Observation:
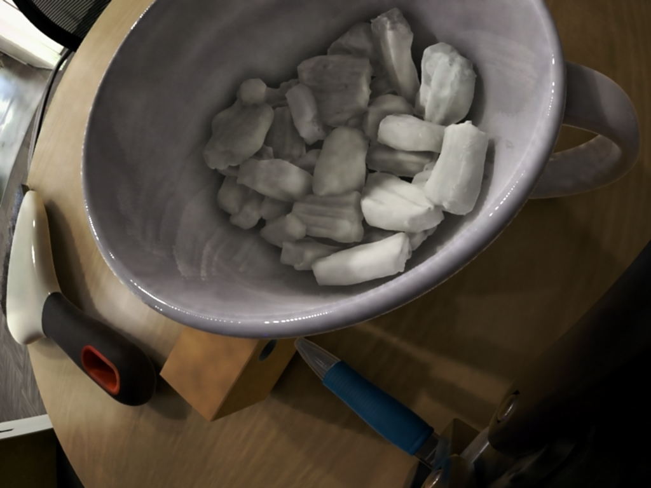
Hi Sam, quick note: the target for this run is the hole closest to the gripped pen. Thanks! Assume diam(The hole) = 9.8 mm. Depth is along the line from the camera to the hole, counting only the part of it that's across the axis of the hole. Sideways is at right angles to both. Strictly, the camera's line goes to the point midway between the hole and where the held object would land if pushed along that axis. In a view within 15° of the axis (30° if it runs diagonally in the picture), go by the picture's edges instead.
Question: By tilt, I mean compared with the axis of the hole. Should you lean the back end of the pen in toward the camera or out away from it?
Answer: away
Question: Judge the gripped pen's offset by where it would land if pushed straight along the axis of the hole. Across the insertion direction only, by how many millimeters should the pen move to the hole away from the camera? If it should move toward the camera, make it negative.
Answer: -4.8 mm
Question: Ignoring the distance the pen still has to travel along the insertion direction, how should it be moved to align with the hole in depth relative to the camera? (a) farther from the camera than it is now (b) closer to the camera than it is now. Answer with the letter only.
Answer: b
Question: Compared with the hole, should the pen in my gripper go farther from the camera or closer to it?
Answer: It should go closer to the camera.
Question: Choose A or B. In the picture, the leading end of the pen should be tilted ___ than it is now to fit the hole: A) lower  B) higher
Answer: A
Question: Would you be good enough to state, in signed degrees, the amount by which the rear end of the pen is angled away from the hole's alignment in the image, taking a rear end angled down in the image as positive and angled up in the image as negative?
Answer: +8°
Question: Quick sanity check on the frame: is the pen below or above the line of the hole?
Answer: Above
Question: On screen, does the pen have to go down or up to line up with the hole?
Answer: Down
